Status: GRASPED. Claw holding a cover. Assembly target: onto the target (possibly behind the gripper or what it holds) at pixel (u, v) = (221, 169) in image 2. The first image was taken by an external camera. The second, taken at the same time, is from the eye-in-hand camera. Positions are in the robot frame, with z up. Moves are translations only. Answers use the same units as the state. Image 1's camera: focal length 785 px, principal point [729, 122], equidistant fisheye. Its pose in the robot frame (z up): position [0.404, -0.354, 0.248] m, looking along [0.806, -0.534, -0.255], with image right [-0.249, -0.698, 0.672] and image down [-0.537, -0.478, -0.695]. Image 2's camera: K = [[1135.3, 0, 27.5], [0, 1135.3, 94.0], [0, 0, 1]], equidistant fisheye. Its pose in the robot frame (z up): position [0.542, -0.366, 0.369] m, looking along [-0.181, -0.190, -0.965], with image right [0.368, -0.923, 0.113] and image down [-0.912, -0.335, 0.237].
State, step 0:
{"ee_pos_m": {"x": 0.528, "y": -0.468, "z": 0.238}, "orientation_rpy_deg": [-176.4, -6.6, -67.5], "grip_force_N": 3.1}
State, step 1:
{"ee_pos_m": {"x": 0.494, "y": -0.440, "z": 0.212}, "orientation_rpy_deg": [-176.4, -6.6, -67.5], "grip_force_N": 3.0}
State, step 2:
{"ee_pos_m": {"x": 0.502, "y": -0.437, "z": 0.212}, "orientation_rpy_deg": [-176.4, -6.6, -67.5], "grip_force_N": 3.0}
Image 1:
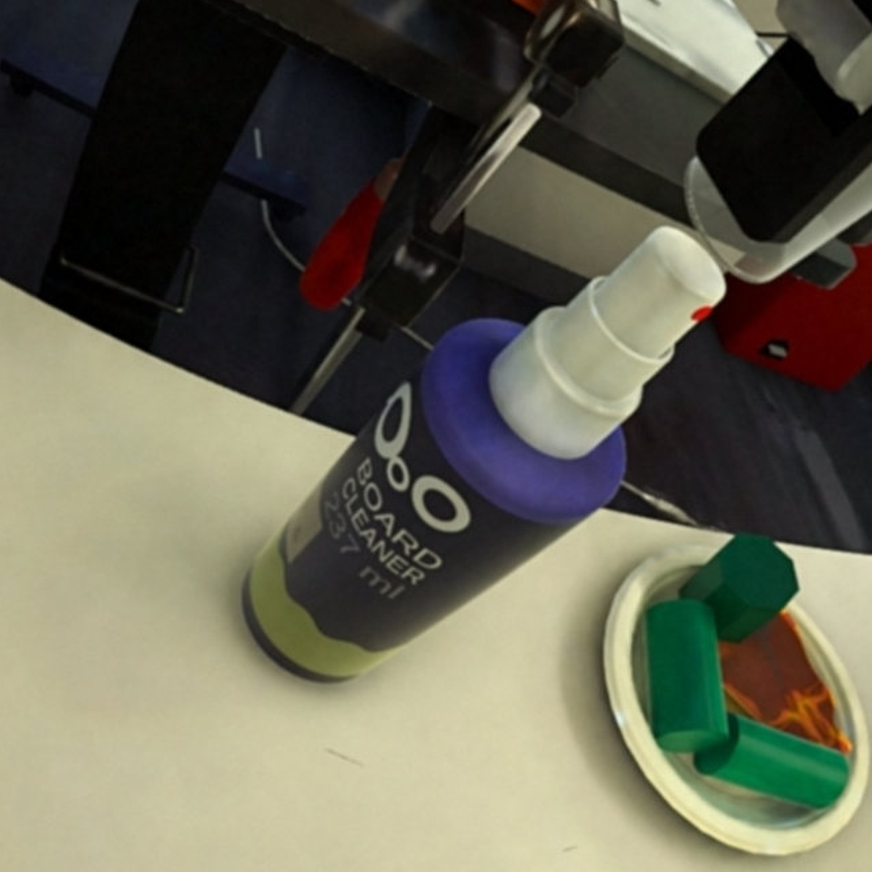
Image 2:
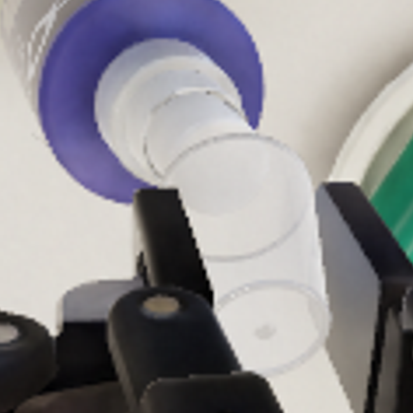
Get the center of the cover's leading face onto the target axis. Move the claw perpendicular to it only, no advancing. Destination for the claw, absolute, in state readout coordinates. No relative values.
{"x": 0.503, "y": -0.438, "z": 0.212}
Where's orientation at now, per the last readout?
[-176.4, -6.6, -67.5]
